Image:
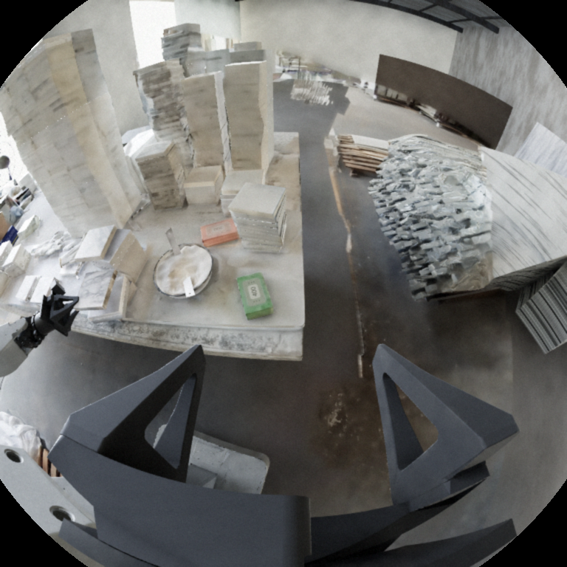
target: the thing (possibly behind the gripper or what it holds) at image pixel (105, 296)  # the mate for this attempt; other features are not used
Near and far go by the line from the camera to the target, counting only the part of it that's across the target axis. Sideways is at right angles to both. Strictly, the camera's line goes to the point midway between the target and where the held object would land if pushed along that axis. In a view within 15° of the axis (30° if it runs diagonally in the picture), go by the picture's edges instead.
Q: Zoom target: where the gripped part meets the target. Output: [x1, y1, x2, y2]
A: [60, 260, 160, 360]
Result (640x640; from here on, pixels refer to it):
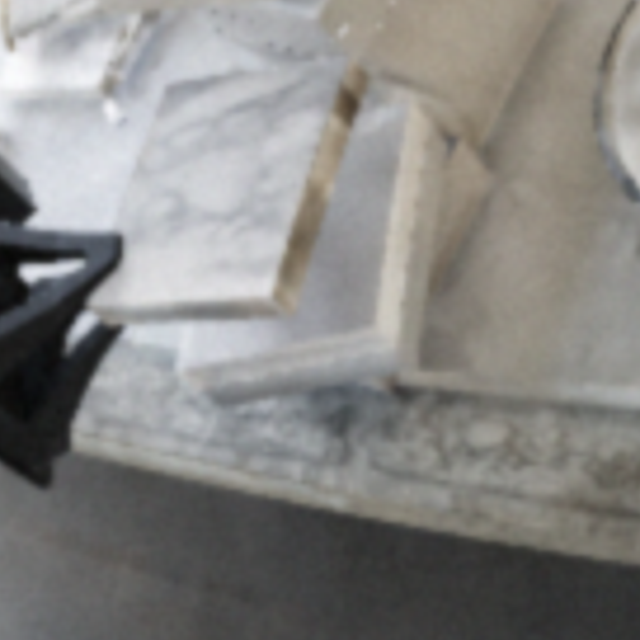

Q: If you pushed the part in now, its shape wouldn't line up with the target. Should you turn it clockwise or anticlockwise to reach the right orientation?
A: Turn it anticlockwise.

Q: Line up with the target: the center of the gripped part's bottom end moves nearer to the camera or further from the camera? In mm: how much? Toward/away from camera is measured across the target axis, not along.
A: Can't tell exactly from this view: somewhere between 9 mm nearer and 3 mm further. A closer look or another angle would help.

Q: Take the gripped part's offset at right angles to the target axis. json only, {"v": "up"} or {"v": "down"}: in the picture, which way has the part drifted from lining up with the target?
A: {"v": "down"}

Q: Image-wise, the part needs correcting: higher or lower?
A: Higher

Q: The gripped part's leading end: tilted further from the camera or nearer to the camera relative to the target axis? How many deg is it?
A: 1 deg nearer

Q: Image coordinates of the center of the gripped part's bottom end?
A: (234, 201)

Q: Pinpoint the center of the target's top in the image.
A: (289, 234)

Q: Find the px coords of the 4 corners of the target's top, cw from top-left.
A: (216, 155), (411, 99), (379, 325), (174, 372)

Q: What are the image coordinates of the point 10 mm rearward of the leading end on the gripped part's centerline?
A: (218, 186)

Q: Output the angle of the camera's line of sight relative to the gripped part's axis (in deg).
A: 54

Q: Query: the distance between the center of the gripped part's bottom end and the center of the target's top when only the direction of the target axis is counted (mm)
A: 27

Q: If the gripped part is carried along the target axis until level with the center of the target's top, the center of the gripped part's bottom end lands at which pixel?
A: (273, 240)
